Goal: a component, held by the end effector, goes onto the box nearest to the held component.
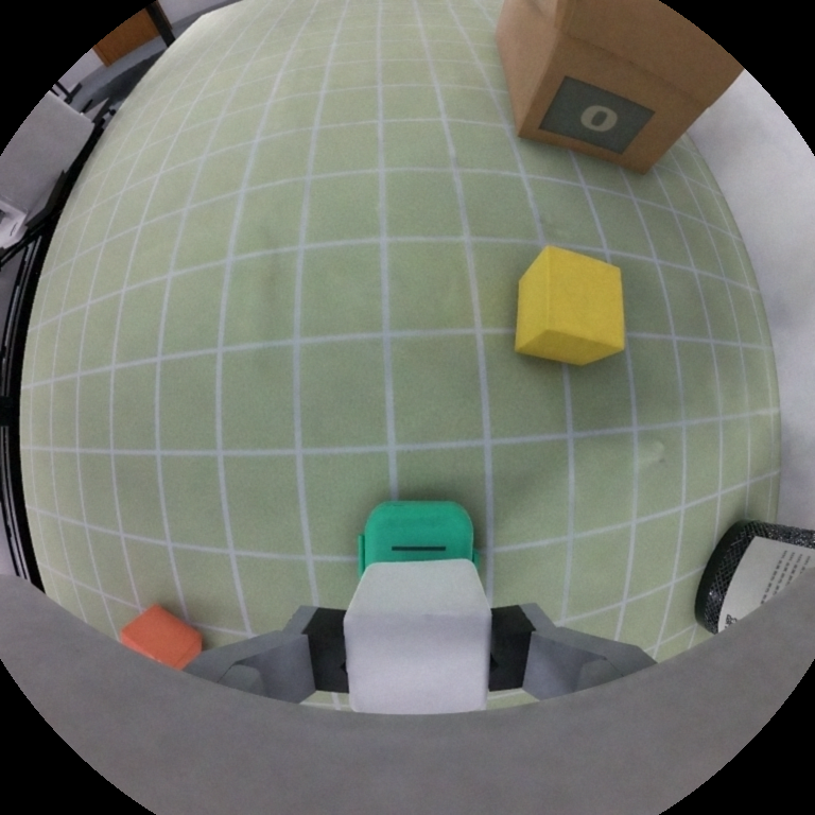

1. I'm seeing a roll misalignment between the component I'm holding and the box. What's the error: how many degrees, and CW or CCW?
2° CCW
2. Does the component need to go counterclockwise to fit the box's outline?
No
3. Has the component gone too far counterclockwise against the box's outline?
Yes
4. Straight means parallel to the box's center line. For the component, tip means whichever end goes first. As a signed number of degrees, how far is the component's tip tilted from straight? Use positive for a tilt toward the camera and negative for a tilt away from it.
-6°
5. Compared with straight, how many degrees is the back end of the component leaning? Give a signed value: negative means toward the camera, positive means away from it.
-6°
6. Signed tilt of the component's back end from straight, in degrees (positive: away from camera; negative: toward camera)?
-6°
